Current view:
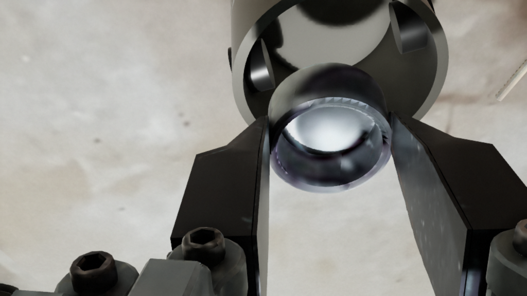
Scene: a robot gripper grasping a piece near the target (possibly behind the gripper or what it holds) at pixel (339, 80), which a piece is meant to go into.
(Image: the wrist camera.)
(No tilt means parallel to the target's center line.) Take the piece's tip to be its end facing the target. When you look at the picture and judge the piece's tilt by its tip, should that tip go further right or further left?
The tip should go further left.
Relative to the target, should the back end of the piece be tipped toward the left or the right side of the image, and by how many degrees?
Toward the right side, 3 degrees
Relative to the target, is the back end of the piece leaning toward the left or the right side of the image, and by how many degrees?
Toward the left side, 3 degrees
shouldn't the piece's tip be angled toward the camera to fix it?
yes
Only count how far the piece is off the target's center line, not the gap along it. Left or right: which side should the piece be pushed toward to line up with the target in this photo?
right
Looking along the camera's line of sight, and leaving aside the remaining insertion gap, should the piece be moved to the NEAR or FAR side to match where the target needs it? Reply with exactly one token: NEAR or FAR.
FAR
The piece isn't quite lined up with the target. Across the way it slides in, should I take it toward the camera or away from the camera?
away
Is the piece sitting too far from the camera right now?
No
